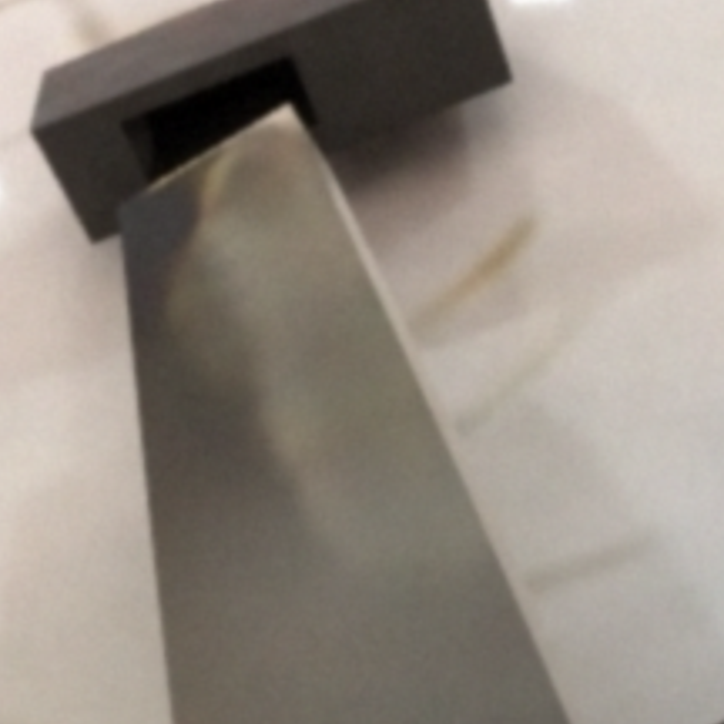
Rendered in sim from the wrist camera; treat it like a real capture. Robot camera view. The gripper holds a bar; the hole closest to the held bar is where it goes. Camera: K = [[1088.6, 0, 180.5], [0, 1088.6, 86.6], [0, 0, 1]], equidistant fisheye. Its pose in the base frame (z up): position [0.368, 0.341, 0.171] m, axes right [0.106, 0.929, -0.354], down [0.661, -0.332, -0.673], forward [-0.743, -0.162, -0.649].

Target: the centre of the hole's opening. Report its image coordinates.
(219, 123)

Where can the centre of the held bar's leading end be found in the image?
(223, 186)

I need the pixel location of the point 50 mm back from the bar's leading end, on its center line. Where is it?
(273, 360)

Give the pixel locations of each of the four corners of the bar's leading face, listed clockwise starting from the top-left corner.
(117, 205), (288, 101), (329, 166), (162, 264)

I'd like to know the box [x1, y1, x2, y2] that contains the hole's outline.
[118, 54, 319, 188]

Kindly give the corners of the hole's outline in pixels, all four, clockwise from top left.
(118, 122), (290, 54), (319, 123), (152, 188)

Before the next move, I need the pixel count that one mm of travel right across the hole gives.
5.3

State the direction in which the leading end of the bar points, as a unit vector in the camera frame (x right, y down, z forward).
[-0.10, -0.38, 0.92]

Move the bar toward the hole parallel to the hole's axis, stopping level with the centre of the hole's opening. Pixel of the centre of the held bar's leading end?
(217, 124)

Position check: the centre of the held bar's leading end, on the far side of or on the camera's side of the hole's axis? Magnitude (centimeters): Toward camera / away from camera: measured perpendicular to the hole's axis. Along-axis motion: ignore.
Far side, 0.03 cm

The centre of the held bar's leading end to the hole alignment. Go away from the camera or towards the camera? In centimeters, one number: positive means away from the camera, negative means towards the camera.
-0.03

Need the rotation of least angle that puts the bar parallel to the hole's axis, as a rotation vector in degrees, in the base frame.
[2, 0, -5]

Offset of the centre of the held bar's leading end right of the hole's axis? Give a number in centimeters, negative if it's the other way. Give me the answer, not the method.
-0.05

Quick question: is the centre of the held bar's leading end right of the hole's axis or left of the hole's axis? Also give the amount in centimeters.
Left, 0.05 cm

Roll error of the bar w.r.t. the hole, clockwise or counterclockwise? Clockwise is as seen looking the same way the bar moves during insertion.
Counterclockwise

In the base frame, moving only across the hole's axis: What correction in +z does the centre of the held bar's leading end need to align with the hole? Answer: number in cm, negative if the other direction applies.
0.01

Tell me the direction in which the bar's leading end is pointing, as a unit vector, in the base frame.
[-0.94, -0.11, -0.31]

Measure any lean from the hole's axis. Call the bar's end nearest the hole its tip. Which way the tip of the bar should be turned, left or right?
It should be turned to the right.

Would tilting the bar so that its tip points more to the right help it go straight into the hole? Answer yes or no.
yes

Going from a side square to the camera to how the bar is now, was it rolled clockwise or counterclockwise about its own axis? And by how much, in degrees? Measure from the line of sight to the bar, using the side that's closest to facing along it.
Counterclockwise, 17°

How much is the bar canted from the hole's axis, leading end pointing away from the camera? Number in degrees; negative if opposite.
1

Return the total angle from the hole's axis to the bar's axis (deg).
5°
